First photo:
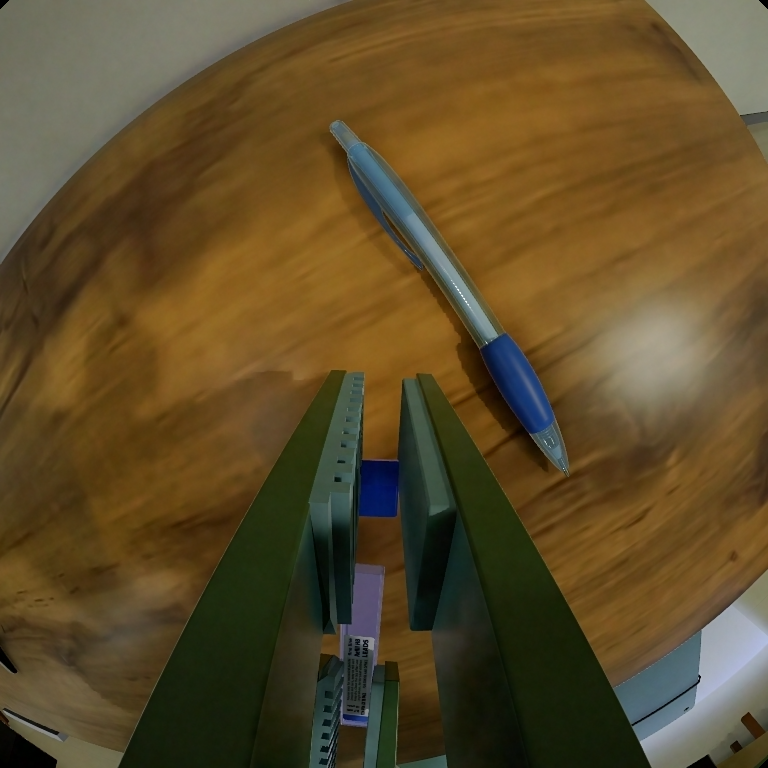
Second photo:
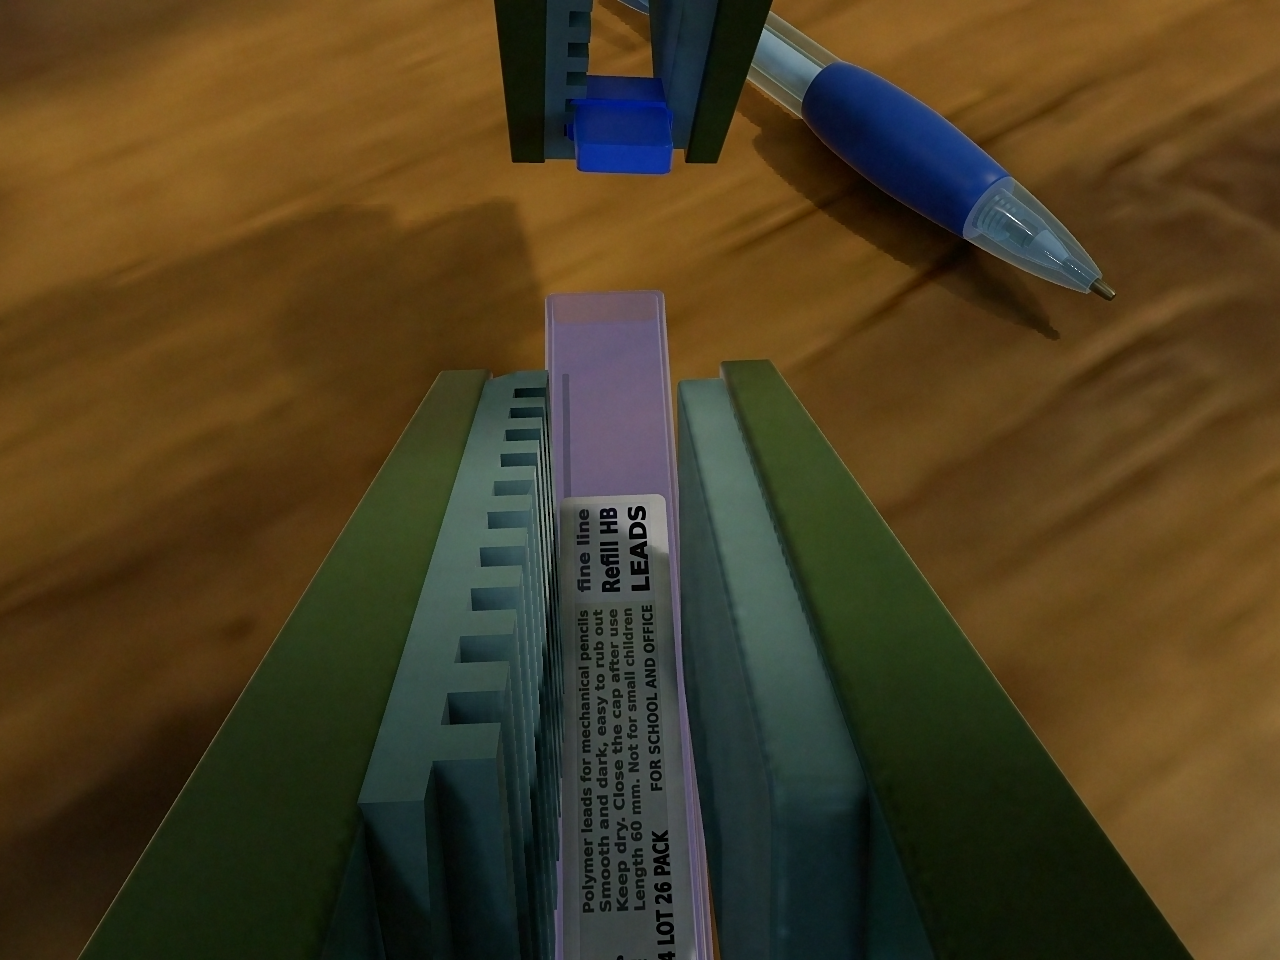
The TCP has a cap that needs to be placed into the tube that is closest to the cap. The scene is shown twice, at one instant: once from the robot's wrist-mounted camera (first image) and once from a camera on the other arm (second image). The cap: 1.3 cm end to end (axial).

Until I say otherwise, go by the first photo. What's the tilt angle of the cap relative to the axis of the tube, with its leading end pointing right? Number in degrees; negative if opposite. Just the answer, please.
1
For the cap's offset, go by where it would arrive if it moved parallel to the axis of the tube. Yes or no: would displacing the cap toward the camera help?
No
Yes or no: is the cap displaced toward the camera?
Yes
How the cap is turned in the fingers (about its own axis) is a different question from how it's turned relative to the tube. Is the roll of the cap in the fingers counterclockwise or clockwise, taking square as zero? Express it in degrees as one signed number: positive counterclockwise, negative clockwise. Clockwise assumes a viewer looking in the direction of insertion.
1
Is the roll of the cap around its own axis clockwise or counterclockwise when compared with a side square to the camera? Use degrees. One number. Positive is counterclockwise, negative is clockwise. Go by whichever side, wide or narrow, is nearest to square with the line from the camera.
2
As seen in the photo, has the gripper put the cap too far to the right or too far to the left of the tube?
It has put it too far to the right.
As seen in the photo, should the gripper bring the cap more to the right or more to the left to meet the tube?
It should bring it more to the left.
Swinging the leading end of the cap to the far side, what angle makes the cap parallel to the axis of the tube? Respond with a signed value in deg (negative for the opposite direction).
11
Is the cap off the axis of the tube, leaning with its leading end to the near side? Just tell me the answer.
yes
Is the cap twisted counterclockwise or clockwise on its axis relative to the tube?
counterclockwise
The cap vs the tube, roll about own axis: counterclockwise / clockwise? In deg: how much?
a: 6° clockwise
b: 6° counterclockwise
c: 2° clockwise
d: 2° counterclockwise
b
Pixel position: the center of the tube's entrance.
[363, 568]
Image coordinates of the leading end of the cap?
[376, 515]
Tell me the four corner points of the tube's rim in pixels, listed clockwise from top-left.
[345, 562], [382, 566], [381, 574], [343, 570]
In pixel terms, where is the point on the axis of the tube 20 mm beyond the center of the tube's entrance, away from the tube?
[367, 496]
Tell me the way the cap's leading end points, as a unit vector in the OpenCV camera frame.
[-0.04, 0.99, -0.12]
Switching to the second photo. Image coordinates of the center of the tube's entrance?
[605, 308]
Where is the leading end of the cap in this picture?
[625, 159]
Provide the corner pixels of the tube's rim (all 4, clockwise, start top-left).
[551, 296], [657, 292], [657, 320], [554, 324]
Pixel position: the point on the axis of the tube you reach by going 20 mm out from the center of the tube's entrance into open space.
[599, 157]
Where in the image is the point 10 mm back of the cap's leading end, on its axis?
[618, 108]
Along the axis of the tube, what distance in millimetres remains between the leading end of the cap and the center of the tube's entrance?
17 mm
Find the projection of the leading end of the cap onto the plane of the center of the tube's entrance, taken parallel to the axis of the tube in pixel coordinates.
[632, 287]
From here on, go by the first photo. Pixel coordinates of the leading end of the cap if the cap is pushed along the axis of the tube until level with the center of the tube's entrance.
[372, 575]
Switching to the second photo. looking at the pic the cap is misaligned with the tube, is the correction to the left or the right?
to the left
